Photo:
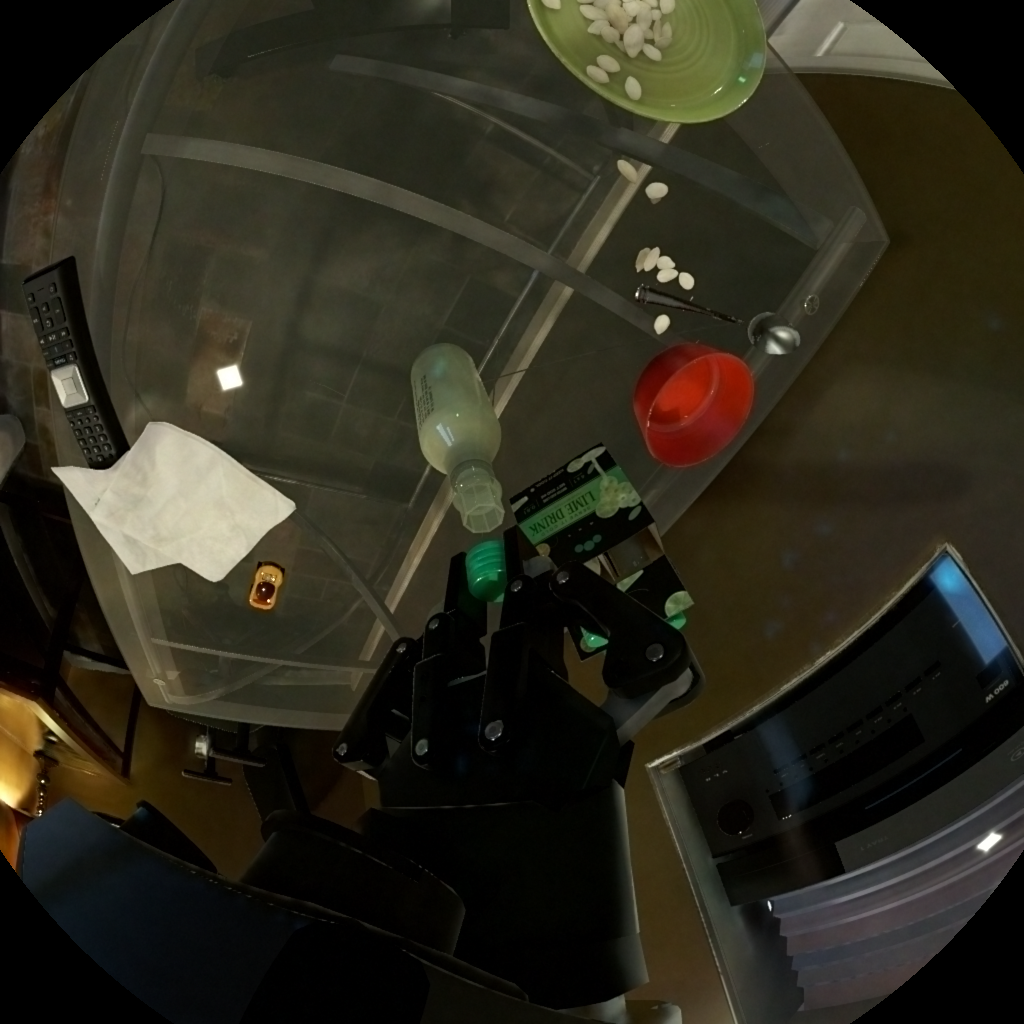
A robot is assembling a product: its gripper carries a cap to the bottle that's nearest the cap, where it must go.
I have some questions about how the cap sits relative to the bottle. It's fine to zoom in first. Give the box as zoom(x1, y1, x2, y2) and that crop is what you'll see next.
zoom(430, 490, 570, 630)
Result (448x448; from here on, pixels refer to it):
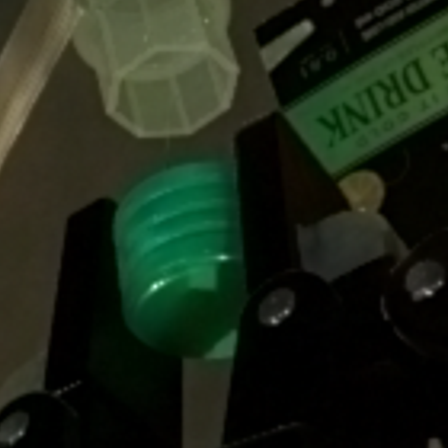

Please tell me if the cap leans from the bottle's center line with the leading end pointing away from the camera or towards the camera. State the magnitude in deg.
0°

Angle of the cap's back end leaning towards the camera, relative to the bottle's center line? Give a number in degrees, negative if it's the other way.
0

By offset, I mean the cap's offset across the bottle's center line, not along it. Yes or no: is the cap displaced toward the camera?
No

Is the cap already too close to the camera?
No

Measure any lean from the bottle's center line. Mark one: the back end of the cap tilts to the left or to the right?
left

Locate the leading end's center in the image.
[201, 215]

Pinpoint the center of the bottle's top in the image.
[172, 91]

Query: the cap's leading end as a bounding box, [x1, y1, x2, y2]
[112, 157, 288, 267]

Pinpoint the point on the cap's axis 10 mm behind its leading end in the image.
[209, 270]

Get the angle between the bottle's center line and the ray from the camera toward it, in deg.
47

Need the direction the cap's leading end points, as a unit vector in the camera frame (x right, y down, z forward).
[-0.15, -0.71, 0.68]

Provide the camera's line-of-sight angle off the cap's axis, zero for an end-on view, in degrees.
52

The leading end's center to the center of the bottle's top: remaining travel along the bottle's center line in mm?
14.8 mm

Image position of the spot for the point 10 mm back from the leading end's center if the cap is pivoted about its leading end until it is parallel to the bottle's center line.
[216, 269]

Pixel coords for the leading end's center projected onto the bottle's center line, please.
[193, 166]

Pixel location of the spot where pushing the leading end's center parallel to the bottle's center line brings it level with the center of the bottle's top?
[180, 141]

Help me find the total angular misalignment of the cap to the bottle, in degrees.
6
